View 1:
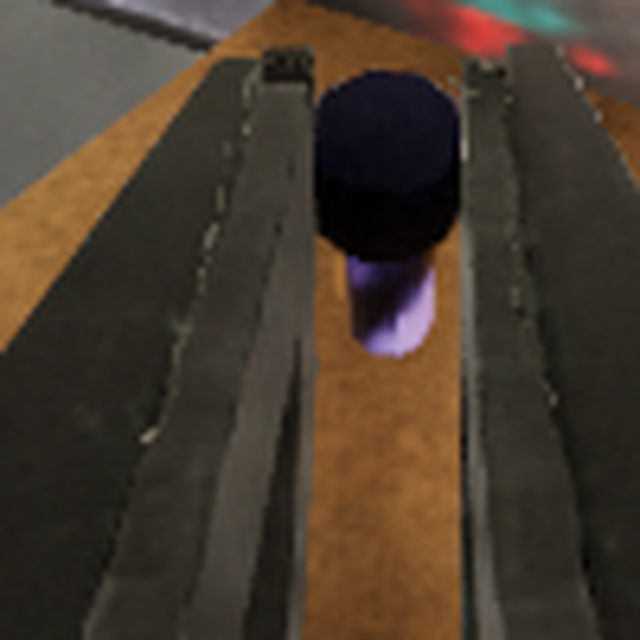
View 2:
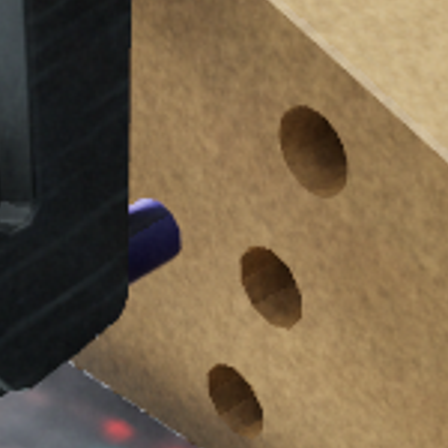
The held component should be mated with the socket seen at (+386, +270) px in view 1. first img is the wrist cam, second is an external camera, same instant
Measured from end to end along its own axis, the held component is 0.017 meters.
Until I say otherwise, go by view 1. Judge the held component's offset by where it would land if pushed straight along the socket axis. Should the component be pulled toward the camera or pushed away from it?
pushed
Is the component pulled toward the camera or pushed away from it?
pulled
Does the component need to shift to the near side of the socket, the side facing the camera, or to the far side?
far
